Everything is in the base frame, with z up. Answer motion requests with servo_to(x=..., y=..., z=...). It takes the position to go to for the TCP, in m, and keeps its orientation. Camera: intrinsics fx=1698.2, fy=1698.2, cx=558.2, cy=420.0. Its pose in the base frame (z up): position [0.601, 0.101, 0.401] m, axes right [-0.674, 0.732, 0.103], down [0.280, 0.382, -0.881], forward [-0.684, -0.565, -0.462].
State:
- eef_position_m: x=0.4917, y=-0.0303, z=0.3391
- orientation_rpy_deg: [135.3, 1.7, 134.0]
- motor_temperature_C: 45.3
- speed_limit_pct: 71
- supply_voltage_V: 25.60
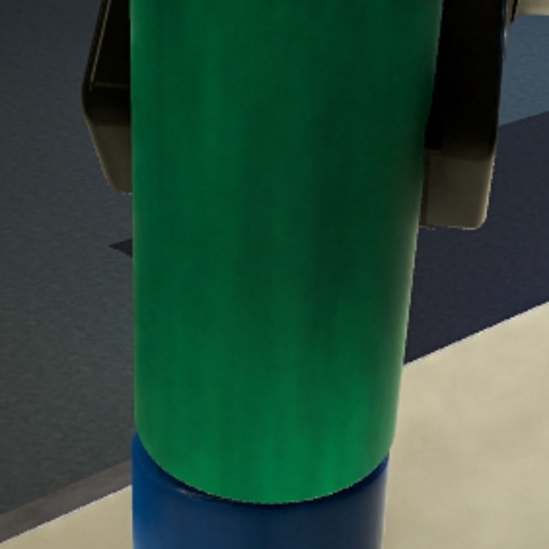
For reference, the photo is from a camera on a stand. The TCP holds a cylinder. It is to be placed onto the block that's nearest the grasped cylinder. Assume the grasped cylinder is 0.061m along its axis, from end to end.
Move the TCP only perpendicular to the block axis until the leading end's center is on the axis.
servo_to(x=0.4918, y=-0.0310, z=0.3391)
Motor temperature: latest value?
45.3 C
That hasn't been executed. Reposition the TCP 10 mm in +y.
servo_to(x=0.4917, y=-0.0203, z=0.3391)
